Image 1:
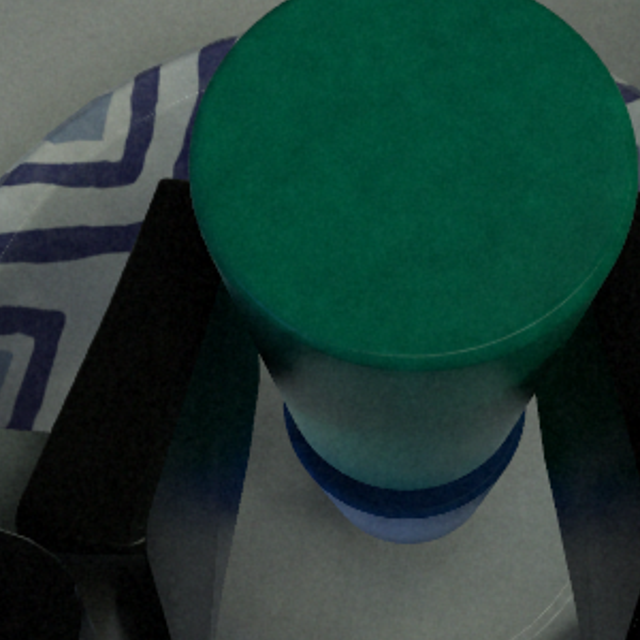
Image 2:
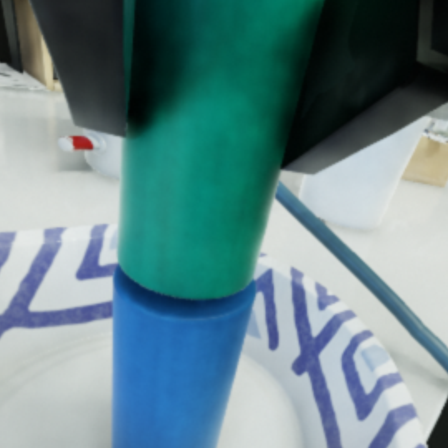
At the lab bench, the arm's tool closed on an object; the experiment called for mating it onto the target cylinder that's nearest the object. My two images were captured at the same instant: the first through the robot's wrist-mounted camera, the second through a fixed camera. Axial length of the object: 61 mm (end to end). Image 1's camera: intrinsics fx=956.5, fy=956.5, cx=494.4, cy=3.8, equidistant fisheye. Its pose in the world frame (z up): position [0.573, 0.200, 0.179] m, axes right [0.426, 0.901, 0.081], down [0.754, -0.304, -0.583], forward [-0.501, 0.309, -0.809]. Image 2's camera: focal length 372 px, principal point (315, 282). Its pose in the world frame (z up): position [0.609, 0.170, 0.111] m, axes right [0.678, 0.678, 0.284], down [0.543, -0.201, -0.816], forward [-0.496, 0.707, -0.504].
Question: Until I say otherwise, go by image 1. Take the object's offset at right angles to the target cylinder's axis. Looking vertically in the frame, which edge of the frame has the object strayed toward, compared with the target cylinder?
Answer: The top edge
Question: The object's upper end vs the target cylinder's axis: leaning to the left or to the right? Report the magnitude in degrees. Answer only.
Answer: 0.8° right
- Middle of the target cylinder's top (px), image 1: (404, 398)
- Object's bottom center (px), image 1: (404, 374)
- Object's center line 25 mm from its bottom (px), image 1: (407, 314)
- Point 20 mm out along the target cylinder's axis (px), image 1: (403, 357)
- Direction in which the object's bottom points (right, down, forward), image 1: [-0.10, 0.58, 0.81]
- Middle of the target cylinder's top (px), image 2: (190, 274)
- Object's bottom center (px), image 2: (189, 262)
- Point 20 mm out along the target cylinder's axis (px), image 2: (202, 186)
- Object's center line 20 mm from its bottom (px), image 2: (203, 174)
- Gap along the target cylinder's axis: 1.5 mm
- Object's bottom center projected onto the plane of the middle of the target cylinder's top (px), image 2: (189, 268)
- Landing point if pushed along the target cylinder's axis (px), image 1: (404, 377)
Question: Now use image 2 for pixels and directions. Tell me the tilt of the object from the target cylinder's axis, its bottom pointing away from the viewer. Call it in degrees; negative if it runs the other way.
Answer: -0.1
